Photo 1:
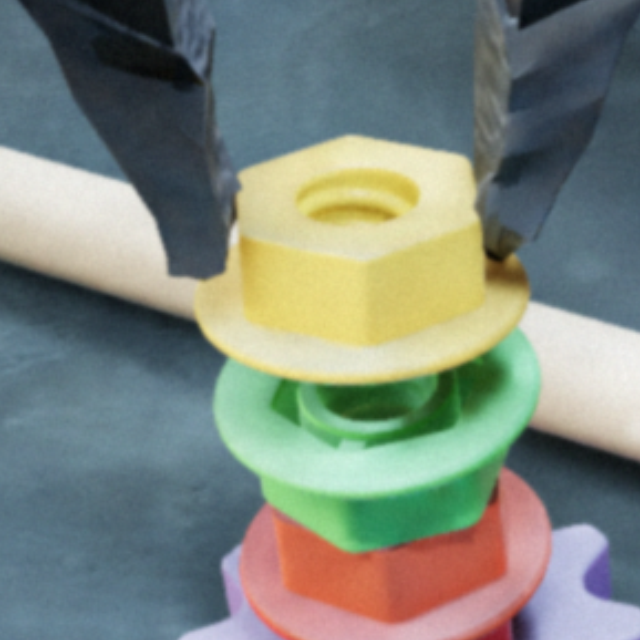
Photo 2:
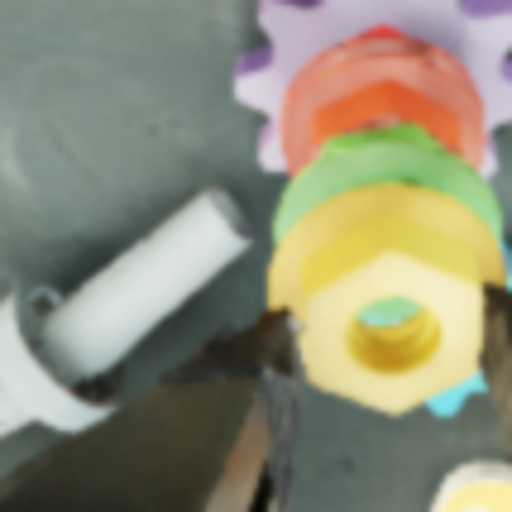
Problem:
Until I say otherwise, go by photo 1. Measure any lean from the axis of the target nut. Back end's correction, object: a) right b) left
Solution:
b
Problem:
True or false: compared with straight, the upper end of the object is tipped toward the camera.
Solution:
False
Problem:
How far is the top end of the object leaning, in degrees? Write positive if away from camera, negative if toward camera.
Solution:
+8°
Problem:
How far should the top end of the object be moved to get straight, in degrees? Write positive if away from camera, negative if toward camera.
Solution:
-8°
